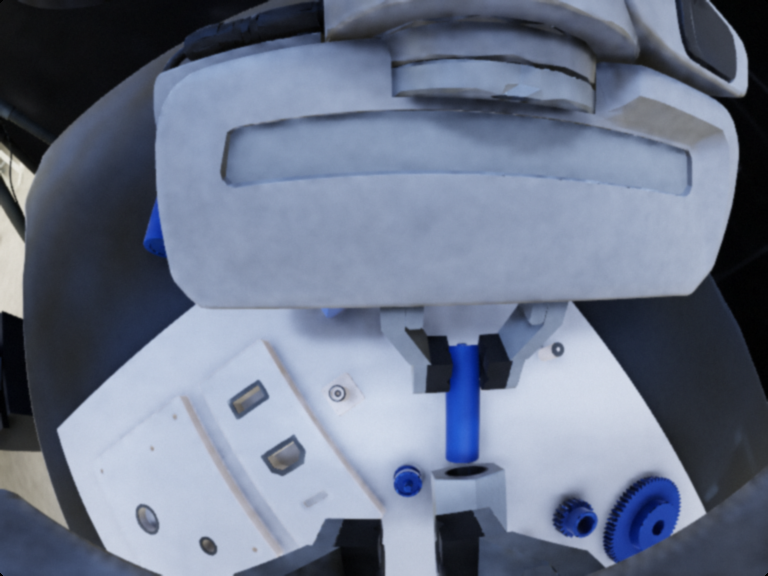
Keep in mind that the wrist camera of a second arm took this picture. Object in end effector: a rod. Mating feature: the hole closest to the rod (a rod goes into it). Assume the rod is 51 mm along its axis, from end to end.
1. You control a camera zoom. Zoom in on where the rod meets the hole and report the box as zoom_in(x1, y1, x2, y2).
zoom_in(360, 350, 530, 520)
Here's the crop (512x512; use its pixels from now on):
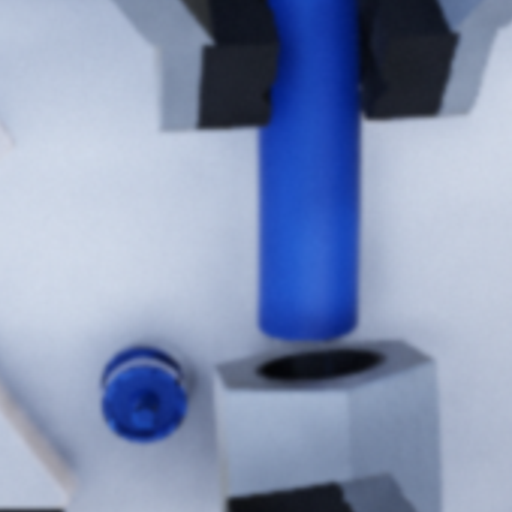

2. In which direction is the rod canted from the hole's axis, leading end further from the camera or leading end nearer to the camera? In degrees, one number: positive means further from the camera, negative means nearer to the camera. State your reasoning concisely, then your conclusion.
If it were straight, the rod would be seen about 79° from end-on
It's seen about 71° from end-on
Its back end leans 79 - 71 = 8° nearer to the camera, so its leading end points further from the camera
=> 8

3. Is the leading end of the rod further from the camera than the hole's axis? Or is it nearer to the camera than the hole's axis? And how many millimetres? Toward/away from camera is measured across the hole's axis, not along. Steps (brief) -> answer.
Leading end at (307, 327), hole at (320, 364)
Gap along the axis ≈ 4.1 mm
Pushed straight in, it lands at (309, 354)
Its miss has a component of 10.6 px further from the camera
Scale that way ≈ 1.54 px/mm
Offset = 10.6 / 1.54 = 6.9 mm
=> Further, 6.9 mm
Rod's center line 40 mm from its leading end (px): (308, 55)
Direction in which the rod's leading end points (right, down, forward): [0.01, 0.98, -0.18]
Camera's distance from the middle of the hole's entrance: 14.3 cm
